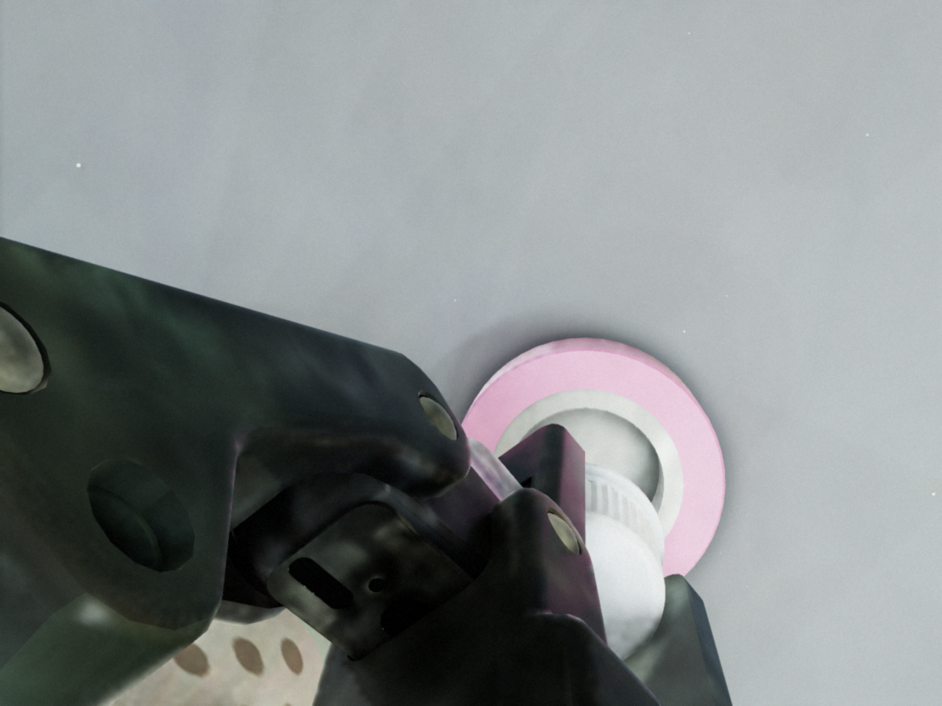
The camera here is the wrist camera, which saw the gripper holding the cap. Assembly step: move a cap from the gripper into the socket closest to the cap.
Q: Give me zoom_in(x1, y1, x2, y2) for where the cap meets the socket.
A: zoom_in(350, 300, 700, 650)
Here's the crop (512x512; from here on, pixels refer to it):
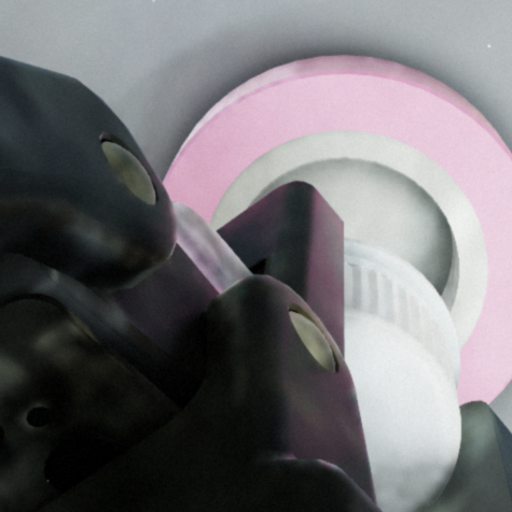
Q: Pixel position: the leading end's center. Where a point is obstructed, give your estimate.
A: (326, 355)
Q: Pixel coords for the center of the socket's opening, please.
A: (343, 269)
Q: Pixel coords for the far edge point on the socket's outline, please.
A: (345, 378)
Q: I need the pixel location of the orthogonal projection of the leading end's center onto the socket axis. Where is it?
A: (346, 353)
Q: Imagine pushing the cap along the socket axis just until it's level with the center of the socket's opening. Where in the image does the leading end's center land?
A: (326, 270)
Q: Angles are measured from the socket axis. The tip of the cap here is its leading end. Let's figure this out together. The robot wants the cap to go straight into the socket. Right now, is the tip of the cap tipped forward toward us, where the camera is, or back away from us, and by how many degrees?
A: Forward toward us, 7.4 degrees.
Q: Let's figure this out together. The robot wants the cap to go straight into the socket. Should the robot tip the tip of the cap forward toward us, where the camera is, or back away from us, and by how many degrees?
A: Back away from us, 7.4 degrees.
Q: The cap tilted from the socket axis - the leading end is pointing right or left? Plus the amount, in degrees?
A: right, 0.6 deg
